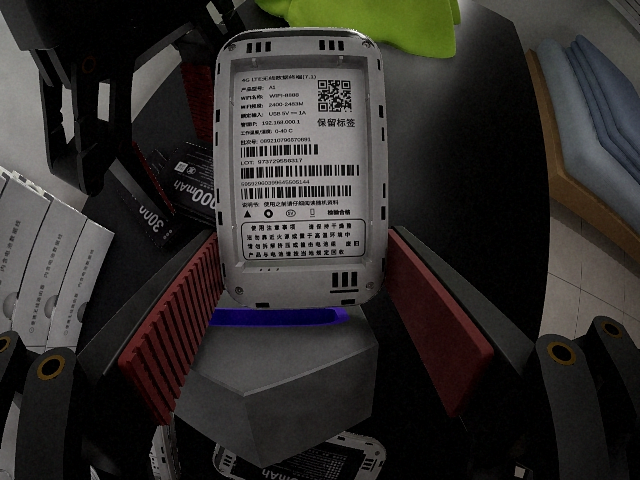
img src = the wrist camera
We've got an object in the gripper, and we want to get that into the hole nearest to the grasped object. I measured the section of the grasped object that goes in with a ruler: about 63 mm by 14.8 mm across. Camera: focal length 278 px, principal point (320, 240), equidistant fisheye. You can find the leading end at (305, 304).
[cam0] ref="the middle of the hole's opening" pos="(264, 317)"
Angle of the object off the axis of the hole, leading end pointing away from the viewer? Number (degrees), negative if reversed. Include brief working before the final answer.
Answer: If it were straight, the object would be seen about 66° from end-on
It's seen about 66° from end-on
Its back end leans 66 - 66 = 0°
Final answer: 0
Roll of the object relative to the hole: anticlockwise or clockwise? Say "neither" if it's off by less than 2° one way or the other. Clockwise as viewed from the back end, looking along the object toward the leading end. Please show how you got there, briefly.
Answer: Across its leading end, its midline runs from (247, 306) to (363, 301)
Matched to the hole, that would run from (247, 306) to (363, 301)
So it's rolled about 0°
Final answer: neither
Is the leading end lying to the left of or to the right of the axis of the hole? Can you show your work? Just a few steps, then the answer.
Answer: Leading end at (305, 304), hole at (264, 317)
Gap along the axis ≈ 8.4 mm
Pushed straight in, it lands at (306, 323)
Its miss has a component of 41.7 px to the right
Scale that way ≈ 2.38 px/mm
Offset = 41.7 / 2.38 = 17.5 mm
Final answer: right
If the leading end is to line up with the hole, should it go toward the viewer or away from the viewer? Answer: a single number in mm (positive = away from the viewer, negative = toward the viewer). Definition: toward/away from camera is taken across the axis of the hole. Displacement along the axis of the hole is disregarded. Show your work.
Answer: Leading end at (305, 304), hole at (264, 317)
Gap along the axis ≈ 8.4 mm
Pushed straight in, it lands at (306, 323)
Its miss has a component of 9.0 px toward the viewer
Scale that way ≈ 1.06 px/mm
Offset = 9.0 / 1.06 = 8.5 mm
Final answer: 8.5
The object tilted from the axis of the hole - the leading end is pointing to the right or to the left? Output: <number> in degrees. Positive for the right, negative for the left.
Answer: 1
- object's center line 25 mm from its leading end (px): (303, 243)
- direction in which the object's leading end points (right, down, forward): [0.02, 0.98, 0.19]
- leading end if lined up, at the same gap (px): (262, 299)
